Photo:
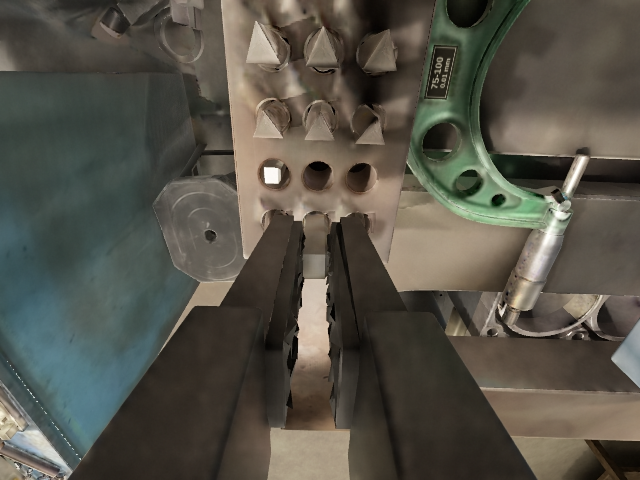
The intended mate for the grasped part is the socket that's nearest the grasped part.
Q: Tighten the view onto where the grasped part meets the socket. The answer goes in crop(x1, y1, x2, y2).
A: crop(220, 120, 410, 310)
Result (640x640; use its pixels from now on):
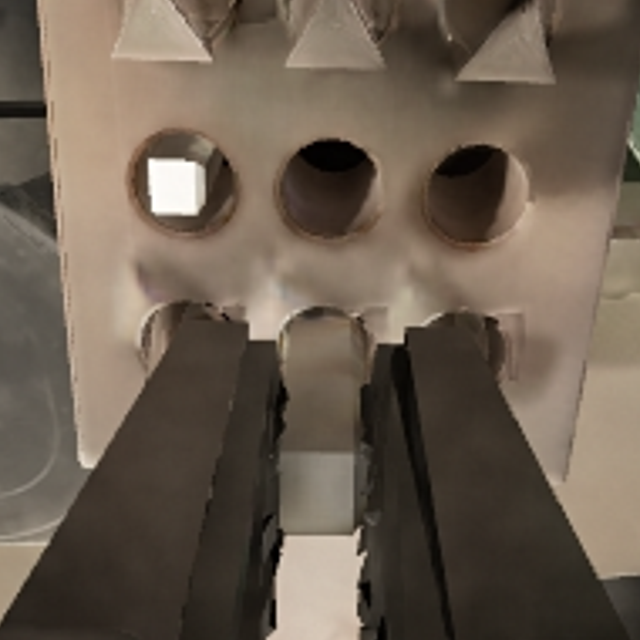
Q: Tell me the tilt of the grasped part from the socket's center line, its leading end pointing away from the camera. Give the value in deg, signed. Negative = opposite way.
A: 5
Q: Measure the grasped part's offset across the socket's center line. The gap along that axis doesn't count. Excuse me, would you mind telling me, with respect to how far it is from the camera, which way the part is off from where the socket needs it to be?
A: Too far from the camera
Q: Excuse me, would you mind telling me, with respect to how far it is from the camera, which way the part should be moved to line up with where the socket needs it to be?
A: Nearer the camera
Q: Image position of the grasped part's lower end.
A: [326, 347]
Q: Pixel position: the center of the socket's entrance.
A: [330, 191]
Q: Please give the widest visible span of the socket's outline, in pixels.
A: 105
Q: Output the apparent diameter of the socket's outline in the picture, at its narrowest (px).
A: 101
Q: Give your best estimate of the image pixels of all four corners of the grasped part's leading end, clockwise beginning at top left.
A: [292, 314], [361, 315], [360, 379], [292, 378]
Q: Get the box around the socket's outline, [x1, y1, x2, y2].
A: [278, 139, 382, 241]
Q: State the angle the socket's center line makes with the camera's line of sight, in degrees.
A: 17
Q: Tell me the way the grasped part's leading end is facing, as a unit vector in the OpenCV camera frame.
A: [0.00, -0.40, 0.91]
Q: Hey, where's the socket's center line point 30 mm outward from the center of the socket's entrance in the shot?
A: [325, 292]
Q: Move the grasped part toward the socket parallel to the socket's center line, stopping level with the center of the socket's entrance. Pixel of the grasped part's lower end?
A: [331, 224]
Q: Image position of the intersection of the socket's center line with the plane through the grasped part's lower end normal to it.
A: [324, 306]
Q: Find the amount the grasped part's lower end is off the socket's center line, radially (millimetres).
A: 4
